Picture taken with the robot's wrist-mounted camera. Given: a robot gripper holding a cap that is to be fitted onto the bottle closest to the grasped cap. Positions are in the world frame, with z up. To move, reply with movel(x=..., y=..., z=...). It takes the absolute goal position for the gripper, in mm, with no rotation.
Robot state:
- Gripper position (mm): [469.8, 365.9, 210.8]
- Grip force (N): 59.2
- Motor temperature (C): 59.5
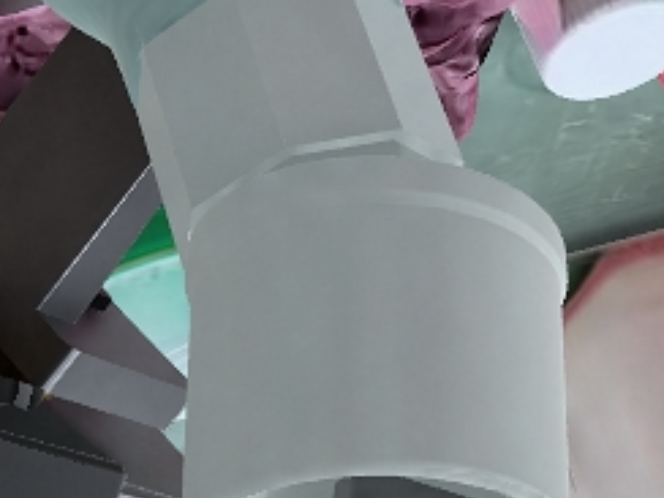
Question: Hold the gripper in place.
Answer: movel(x=469.8, y=365.9, z=210.8)
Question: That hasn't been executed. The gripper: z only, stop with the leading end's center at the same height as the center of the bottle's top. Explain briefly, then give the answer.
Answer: Now at [469.8, 365.9, 210.8]
Move by [0.0, 0.0, -6.6]
x: 469.8 + 0.0 = 469.8
y: 365.9 + 0.0 = 365.9
z: 210.8 - 6.6 = 204.2
=> movel(x=469.8, y=365.9, z=204.2)
